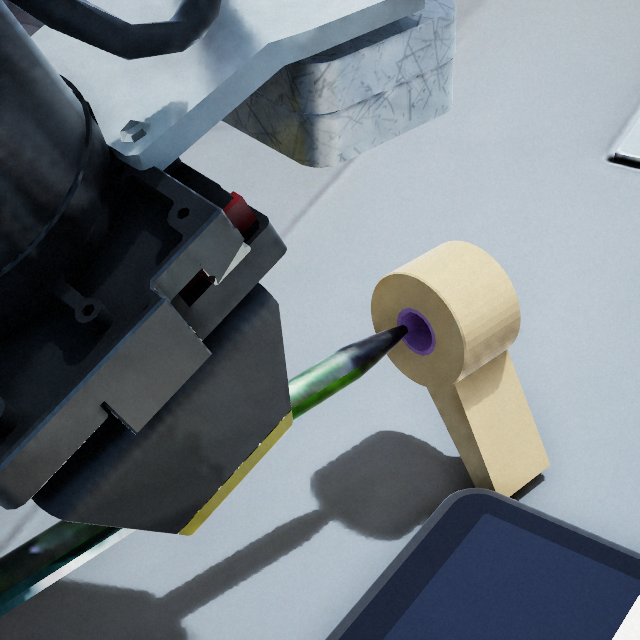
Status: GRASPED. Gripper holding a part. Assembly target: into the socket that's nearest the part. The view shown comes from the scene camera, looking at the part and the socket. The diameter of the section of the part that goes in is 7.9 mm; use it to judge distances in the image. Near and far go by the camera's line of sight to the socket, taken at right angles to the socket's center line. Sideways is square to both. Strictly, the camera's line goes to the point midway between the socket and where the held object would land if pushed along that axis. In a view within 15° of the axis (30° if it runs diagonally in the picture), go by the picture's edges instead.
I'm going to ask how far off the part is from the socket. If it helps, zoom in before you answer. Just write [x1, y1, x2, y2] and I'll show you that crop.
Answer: [320, 270, 460, 410]
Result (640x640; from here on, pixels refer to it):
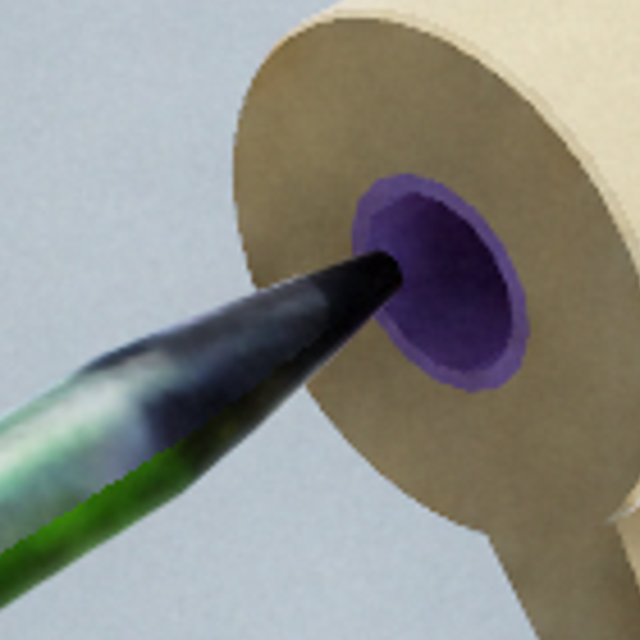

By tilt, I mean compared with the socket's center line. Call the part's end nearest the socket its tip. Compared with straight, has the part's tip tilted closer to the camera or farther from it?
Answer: Closer to the camera.

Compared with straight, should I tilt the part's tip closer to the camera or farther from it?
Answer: Farther from the camera.

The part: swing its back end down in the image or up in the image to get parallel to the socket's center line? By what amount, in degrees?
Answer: Up, 1°

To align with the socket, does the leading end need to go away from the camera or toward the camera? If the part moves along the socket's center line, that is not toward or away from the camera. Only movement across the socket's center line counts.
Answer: Toward

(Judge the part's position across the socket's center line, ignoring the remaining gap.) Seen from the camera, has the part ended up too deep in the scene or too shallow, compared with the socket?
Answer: Too deep

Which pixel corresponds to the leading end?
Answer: [398, 262]

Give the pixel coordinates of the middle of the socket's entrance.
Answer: [438, 283]

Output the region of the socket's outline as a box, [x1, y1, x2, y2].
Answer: [367, 192, 511, 373]

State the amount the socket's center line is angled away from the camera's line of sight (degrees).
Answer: 52°

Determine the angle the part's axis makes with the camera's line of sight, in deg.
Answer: 58°

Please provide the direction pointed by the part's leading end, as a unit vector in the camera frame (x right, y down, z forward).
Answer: [0.76, -0.45, 0.48]

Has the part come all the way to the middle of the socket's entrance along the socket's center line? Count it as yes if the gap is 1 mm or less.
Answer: Yes

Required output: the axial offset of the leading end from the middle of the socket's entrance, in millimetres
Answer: 0.6 mm

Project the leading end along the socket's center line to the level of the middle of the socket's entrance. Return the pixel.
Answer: [405, 258]

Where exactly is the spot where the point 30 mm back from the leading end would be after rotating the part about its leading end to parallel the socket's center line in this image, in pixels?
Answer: [40, 477]

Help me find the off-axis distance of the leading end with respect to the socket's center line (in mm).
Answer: 2.8 mm
